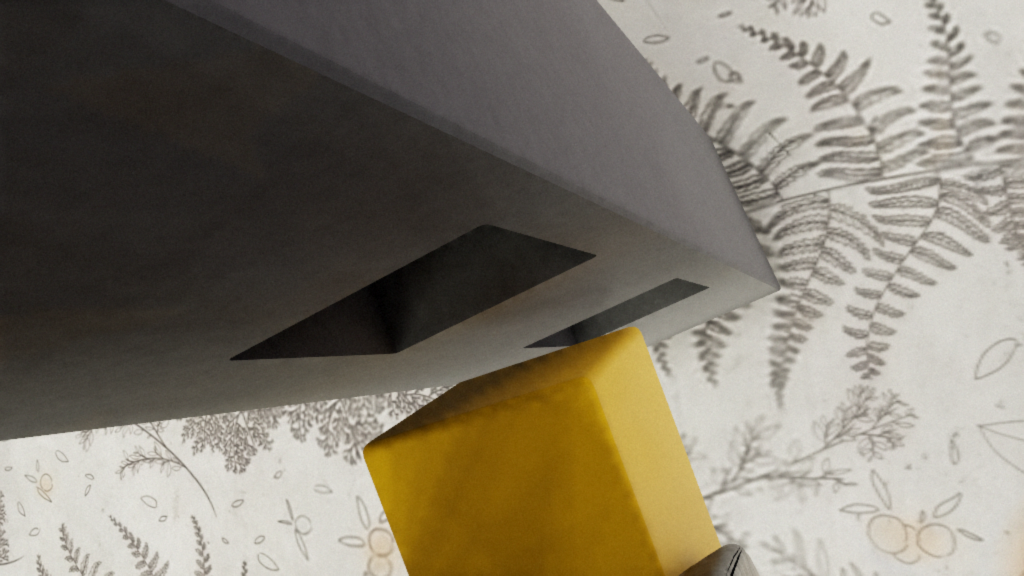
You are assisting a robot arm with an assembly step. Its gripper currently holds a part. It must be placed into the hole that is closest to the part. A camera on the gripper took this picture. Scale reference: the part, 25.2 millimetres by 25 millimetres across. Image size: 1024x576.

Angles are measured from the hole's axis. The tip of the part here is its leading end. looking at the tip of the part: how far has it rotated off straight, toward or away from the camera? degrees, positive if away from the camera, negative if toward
-13°
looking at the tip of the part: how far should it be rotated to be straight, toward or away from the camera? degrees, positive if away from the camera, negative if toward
+13°
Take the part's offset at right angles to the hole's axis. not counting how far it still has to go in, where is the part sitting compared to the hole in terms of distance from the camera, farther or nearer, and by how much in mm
farther, 5.7 mm
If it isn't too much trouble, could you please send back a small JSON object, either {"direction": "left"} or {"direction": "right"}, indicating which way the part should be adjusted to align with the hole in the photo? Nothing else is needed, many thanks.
{"direction": "left"}
